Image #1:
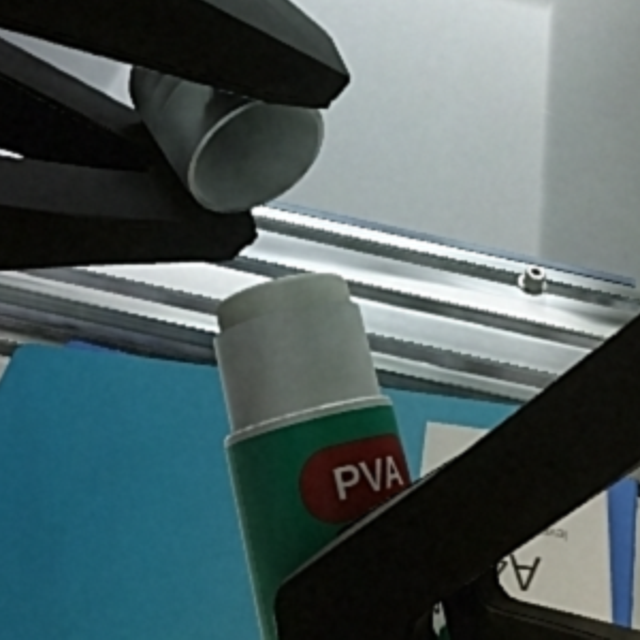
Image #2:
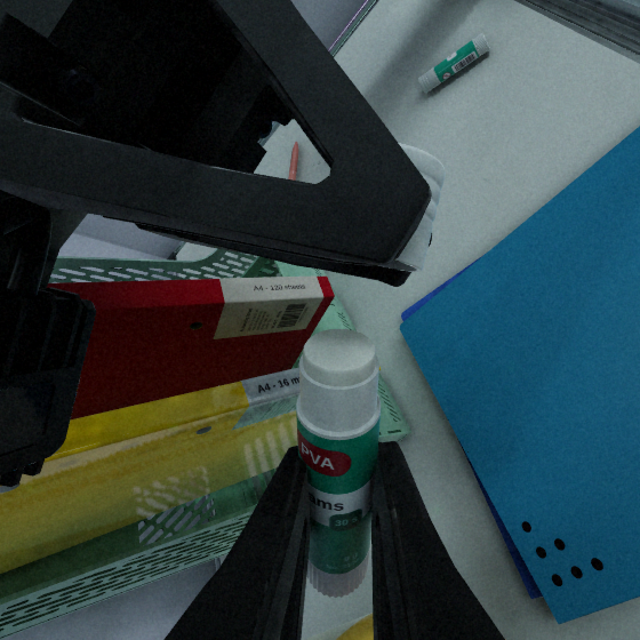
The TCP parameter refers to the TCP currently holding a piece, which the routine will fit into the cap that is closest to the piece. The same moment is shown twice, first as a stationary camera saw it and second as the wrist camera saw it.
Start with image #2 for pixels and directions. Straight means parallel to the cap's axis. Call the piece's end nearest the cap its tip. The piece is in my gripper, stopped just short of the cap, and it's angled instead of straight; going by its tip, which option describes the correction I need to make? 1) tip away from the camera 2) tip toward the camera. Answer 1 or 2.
1
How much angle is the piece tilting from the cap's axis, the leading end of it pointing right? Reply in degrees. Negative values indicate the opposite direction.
-10
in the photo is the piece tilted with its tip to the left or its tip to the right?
left
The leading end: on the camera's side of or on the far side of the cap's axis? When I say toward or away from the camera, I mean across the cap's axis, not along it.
far side
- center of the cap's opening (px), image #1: (258, 155)
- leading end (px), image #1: (280, 290)
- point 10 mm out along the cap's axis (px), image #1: (294, 205)
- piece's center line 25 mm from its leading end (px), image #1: (327, 506)
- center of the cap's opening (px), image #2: (372, 259)
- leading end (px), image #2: (339, 346)
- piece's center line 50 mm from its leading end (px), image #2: (337, 502)
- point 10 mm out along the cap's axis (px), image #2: (360, 309)
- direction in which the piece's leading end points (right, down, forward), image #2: [0.02, -0.92, -0.40]
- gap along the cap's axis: 19.0 mm
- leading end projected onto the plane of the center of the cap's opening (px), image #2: (361, 260)
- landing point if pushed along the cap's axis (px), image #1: (212, 188)
